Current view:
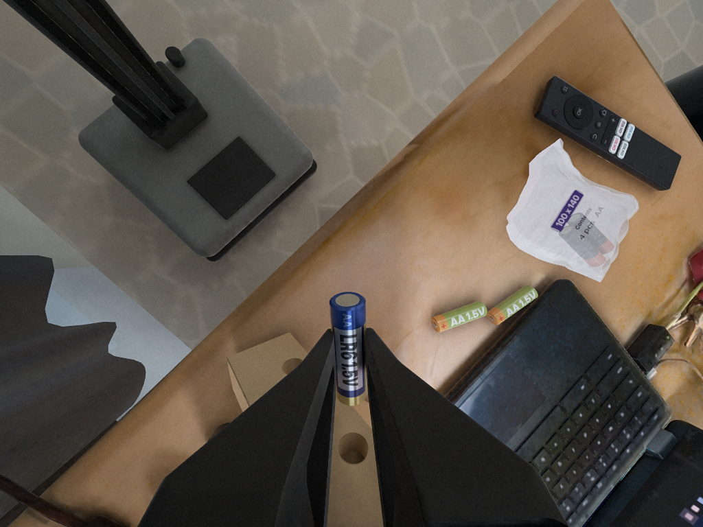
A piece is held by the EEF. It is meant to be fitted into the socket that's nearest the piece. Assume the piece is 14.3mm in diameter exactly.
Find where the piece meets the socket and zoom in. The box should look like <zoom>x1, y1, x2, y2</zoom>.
<zoom>200, 257, 470, 527</zoom>
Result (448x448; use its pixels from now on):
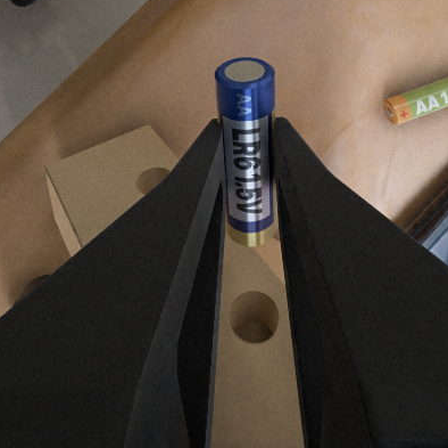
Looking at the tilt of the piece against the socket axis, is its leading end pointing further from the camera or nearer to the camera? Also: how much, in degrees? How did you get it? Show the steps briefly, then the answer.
Leading end at (251, 227)
50 mm back along its center line: (244, 71)
If it were straight, that would be at (258, 74)
The difference has a component of 2.4 px further from the camera
At about 2.29 px/mm, that's 2.4 / 2.29 = 1.0 mm
Its rear end leans asin(1.0 / 50) = 1° that way, so its leading end points nearer to the camera
Answer: 1° nearer
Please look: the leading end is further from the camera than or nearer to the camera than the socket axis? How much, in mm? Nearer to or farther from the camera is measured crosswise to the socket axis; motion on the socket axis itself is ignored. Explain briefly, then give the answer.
Leading end at (251, 227), socket at (254, 315)
Gap along the axis ≈ 31.7 mm
Pushed straight in, it lands at (248, 300)
Its miss has a component of 15.0 px further from the camera
Scale that way ≈ 3.36 px/mm
Offset = 15.0 / 3.36 = 4.5 mm
Answer: 4.5 mm further
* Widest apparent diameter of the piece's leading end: 51 px
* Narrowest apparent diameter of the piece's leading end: 43 px
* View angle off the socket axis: 31°
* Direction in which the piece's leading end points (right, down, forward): [0.03, 0.92, 0.38]
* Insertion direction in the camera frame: [-0.03, 0.91, 0.41]
